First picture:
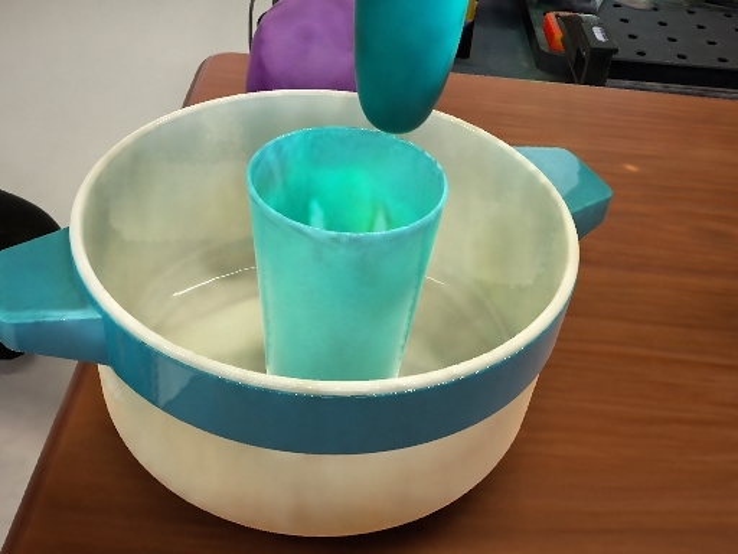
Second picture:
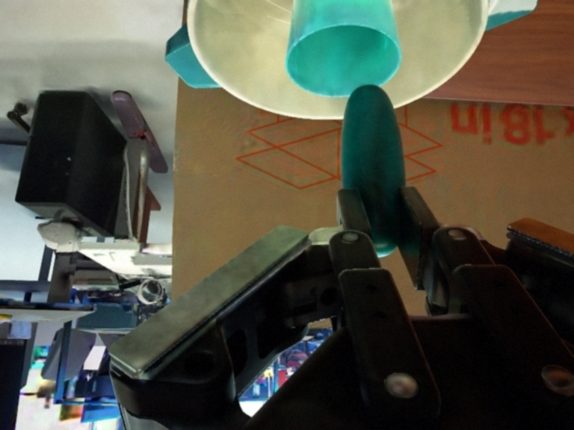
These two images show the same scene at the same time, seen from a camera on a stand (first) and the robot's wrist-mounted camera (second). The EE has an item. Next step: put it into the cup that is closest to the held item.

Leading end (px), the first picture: [393, 127]
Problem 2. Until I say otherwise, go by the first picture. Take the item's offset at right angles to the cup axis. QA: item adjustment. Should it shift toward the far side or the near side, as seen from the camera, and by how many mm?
Near side, 2.5 mm
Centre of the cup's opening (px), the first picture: [348, 175]
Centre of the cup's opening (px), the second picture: [342, 64]
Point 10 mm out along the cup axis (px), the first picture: [351, 139]
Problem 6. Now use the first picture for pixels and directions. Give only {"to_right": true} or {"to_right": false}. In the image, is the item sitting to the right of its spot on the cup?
{"to_right": true}
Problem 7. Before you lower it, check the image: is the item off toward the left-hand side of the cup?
No
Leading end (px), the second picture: [367, 88]
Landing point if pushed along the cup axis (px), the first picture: [387, 174]
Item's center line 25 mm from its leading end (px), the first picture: [406, 26]
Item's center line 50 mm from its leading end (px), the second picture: [373, 202]
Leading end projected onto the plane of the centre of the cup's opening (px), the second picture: [365, 62]
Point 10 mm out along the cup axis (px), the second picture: [343, 84]
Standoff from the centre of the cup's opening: 13.0 mm
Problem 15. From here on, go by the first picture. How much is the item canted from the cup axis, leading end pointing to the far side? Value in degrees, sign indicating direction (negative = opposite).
0
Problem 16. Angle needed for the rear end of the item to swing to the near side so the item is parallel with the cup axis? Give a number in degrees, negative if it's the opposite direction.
0
